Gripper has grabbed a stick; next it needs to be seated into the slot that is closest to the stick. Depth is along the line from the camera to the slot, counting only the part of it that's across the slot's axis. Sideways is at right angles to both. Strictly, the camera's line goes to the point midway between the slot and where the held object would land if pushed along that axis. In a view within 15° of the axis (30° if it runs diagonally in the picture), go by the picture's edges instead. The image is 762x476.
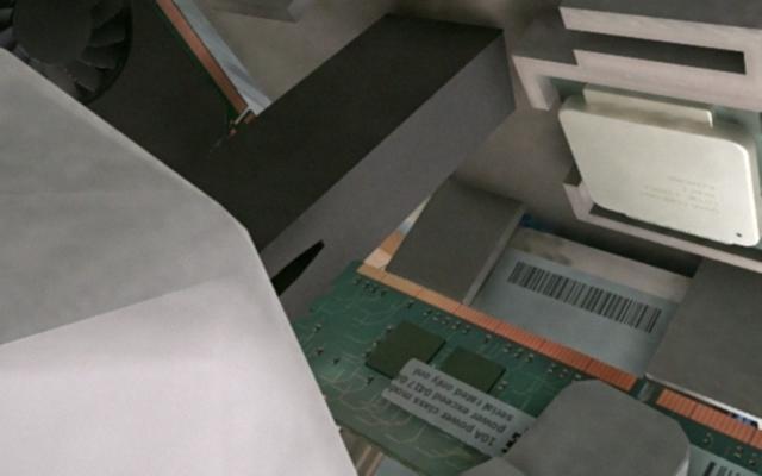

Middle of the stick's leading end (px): (304, 312)
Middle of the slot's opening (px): (269, 293)
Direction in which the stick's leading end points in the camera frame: [-0.76, -0.30, 0.57]
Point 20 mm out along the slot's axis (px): (341, 328)
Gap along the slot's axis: 10.3 mm
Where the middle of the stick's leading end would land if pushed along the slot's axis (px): (268, 295)
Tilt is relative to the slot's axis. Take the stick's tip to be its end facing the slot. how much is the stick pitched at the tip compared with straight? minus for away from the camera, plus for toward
+2.9°
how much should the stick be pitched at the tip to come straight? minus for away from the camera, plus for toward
-2.9°
